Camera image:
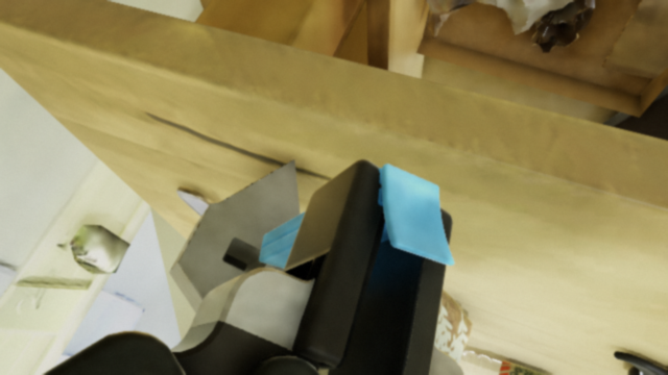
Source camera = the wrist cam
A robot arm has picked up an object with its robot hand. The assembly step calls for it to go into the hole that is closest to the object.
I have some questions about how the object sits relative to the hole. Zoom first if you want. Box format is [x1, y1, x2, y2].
[200, 150, 350, 300]
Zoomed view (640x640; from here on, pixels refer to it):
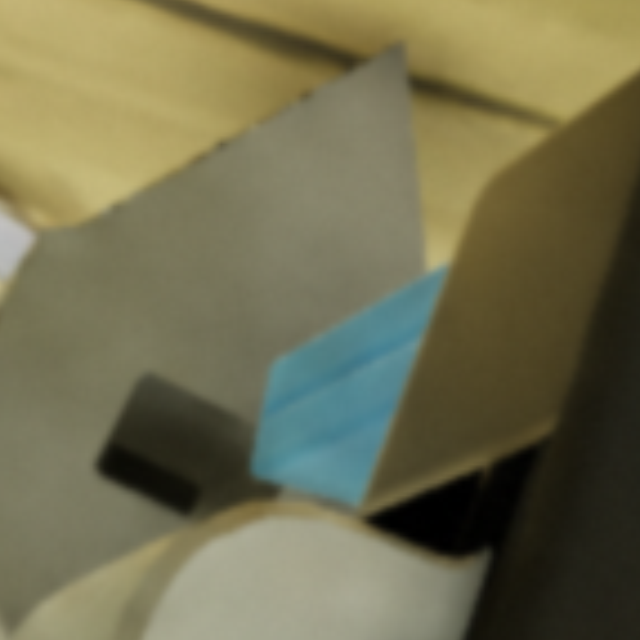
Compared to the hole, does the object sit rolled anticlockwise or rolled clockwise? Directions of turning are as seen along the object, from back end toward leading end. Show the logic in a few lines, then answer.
Across its leading end, its midline runs from x=336, y=503 to x=357, y=386
Matched to the hole, that would run from x=324, y=498 to x=368, y=391
So it's rolled about 12° anticlockwise
Final answer: anticlockwise
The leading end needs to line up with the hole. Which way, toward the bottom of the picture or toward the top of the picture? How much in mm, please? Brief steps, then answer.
Leading end at x=347, y=444, hole at x=198, y=458
Gap along the axis ≈ 24.6 mm
Pushed straight in, it lands at x=255, y=479
Its miss has a component of 18.5 px toward the bottom of the picture
Scale that way ≈ 12.97 px/mm
Offset = 18.5 / 12.97 = 1.4 mm
Final answer: 1.4 mm up
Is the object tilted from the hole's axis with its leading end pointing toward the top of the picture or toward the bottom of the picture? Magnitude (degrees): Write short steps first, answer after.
Leading end at x=347, y=444
10 mm back along its center line: x=416, y=412
If it were straight, that would be at x=394, y=425
The difference has a component of 15.1 px toward the top of the picture
At about 16.06 px/mm, that's 15.1 / 16.06 = 0.9 mm
Its back end leans asin(0.9 / 10) = 5° that way, so its leading end points toward the bottom of the picture
Final answer: 5 degrees down
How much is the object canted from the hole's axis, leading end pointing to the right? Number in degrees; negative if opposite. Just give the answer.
-9
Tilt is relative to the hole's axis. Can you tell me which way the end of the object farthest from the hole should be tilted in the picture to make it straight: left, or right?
Left
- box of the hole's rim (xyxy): [91, 368, 301, 549]
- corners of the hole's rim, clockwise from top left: x=144, y=368, x=301, y=447, x=253, y=549, x=91, y=471
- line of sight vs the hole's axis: 14 degrees
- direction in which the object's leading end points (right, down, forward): [-0.52, 0.32, 0.79]
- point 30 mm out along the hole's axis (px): x=303, y=408
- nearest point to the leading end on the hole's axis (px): x=281, y=419
